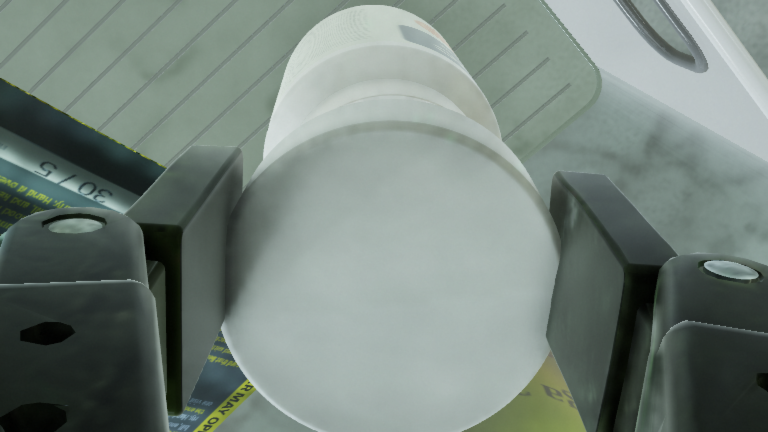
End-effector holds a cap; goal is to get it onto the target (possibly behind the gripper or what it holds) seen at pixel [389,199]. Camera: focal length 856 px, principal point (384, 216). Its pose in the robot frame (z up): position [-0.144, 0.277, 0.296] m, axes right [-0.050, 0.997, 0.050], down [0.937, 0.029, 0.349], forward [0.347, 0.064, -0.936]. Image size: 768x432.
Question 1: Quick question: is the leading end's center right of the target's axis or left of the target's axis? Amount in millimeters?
left, 1.3 mm

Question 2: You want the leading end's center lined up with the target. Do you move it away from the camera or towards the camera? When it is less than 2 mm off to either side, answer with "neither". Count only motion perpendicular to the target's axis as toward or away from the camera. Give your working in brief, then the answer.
Leading end at (390, 254), target at (389, 199)
Gap along the axis ≈ 36.0 mm
Pushed straight on, it lands at (379, 179)
Its miss has a component of 21.8 px towards the camera
Scale that way ≈ 4.99 px/mm
Offset = 21.8 / 4.99 = 4.4 mm
=> away

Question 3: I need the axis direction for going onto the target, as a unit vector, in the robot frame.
[0.00, 0.00, -1.00]

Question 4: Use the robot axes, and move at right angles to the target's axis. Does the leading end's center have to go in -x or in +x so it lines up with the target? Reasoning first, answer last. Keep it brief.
Move right ≈ 1.3 mm, along [-0.20, 0.98, 0.00]
Move away from the camera ≈ 4.4 mm, along [0.98, 0.20, 0.00]
x: 1.3 × -0.2 + 4.4 × 0.98 = 4.1 mm
=> +x

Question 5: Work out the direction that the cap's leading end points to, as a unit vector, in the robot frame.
[0.03, 0.06, -1.00]

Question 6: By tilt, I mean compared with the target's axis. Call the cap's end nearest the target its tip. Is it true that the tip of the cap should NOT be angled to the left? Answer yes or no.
no

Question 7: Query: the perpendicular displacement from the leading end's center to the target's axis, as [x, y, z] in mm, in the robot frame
[4.0, 2.2, 0.0]

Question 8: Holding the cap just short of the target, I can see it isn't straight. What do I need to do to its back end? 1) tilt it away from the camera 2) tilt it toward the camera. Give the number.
1

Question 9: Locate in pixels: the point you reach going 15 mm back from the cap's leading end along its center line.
(389, 294)

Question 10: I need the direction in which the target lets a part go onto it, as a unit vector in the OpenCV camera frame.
[-0.05, -0.35, 0.94]

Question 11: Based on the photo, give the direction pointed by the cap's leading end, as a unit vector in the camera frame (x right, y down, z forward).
[0.01, -0.32, 0.95]

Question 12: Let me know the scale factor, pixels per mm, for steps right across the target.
5.3

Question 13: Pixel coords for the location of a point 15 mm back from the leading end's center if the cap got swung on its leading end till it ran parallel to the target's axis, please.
(396, 298)
